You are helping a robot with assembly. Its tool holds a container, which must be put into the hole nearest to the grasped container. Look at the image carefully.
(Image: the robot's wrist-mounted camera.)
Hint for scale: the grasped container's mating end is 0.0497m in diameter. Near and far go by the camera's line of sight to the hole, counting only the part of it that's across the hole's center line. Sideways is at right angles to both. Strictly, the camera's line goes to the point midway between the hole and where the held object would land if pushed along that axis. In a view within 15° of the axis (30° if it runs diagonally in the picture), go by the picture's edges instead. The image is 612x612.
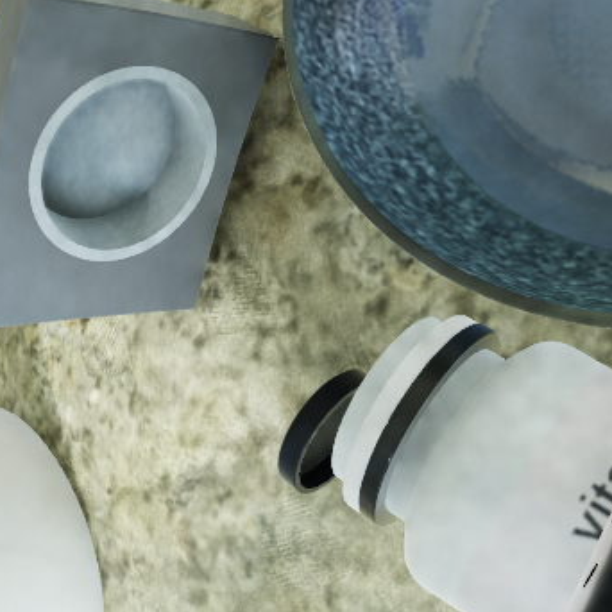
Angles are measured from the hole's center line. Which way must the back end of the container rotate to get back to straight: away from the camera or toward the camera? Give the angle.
Toward the camera, 14°

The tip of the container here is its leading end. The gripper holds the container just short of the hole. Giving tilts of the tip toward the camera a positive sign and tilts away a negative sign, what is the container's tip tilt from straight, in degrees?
+14°

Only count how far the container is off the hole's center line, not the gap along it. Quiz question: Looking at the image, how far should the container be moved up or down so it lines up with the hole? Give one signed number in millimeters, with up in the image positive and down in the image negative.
-2.7 mm
